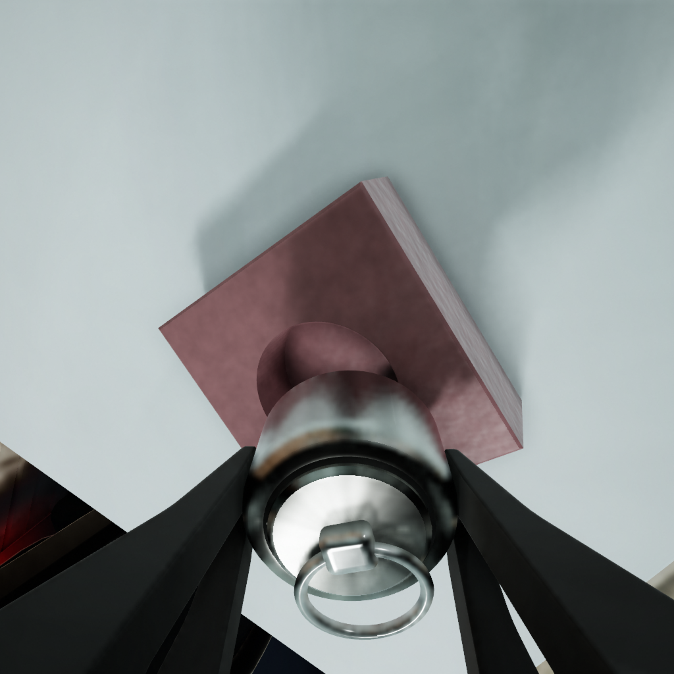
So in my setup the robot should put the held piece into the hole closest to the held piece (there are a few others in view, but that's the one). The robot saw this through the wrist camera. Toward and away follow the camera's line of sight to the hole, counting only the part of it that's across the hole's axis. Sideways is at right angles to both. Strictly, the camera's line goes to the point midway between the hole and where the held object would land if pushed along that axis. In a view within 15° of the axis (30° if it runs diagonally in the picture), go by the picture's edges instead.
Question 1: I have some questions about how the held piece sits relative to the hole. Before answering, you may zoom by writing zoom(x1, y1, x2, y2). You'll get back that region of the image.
zoom(210, 210, 620, 620)
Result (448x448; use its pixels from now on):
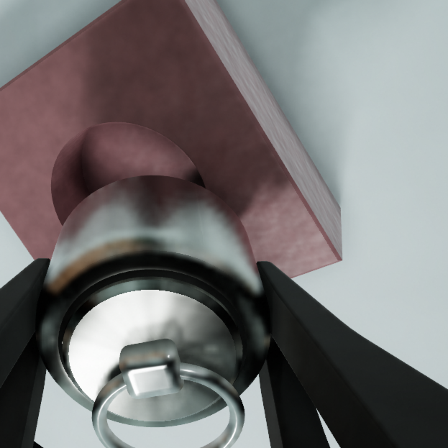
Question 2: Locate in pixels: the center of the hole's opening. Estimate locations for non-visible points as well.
(126, 201)
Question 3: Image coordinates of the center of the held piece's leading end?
(153, 261)
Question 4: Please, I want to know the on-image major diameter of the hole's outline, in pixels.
168 px
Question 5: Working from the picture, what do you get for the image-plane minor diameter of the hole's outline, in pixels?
141 px
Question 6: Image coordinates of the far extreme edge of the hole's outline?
(91, 257)
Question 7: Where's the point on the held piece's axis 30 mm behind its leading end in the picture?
(151, 360)
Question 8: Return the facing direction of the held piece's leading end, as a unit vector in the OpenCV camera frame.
[0.03, -0.36, 0.93]
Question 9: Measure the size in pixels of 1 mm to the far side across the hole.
3.1
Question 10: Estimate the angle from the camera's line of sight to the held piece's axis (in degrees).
34.2 degrees
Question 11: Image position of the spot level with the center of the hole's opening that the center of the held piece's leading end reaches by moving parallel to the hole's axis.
(176, 219)
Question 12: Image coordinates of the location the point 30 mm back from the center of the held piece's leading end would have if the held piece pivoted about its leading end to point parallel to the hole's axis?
(103, 353)
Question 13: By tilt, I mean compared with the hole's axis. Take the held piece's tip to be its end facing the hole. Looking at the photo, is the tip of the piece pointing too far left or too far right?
It's pointing too far left.
